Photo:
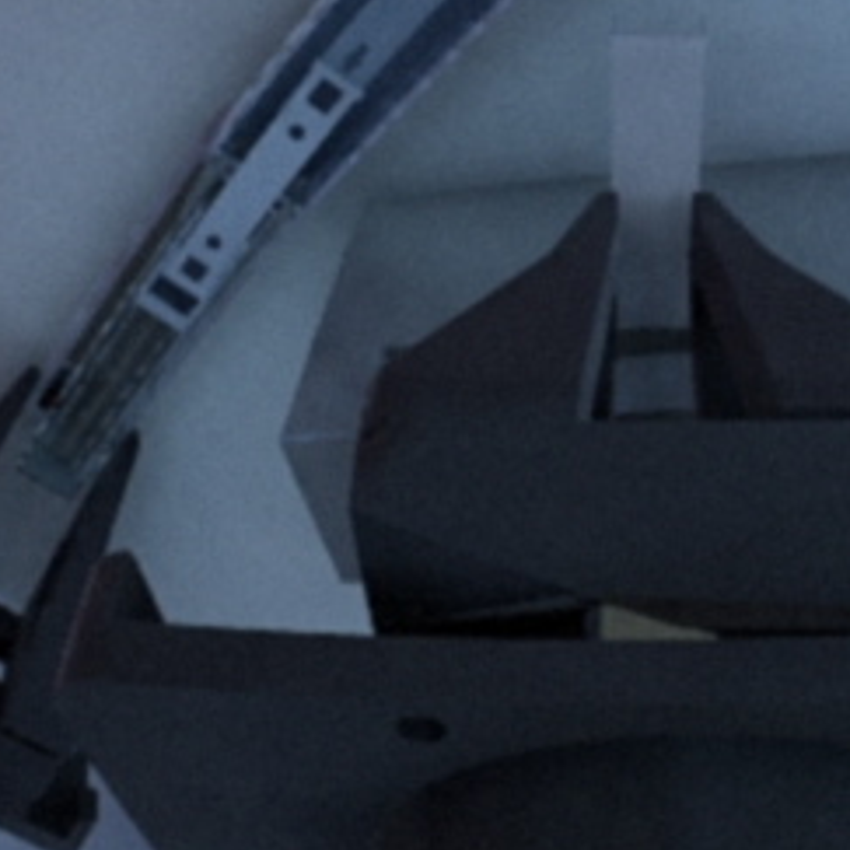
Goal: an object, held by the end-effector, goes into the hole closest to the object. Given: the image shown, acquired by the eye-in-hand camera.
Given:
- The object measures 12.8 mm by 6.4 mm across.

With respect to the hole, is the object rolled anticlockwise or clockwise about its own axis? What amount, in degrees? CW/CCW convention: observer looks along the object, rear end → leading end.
0.1° anticlockwise
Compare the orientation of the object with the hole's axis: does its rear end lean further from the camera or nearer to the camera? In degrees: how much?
1.0° nearer
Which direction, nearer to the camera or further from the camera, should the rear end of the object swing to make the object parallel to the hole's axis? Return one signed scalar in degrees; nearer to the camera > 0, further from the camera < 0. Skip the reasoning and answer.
-1.0
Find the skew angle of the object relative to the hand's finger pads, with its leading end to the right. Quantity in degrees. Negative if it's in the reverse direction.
0.3
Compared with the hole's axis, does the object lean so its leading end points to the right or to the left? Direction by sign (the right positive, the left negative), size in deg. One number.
-7.3
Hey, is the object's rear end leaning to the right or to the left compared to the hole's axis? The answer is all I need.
Right
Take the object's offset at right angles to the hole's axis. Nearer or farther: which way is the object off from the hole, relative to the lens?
Farther
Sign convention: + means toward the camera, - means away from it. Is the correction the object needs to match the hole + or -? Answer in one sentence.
The correction is +.
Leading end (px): [652, 314]
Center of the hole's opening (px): [655, 340]
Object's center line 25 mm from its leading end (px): [654, 183]
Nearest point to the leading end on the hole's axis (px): [653, 321]
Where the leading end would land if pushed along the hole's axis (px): [655, 333]
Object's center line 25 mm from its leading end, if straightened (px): [633, 184]
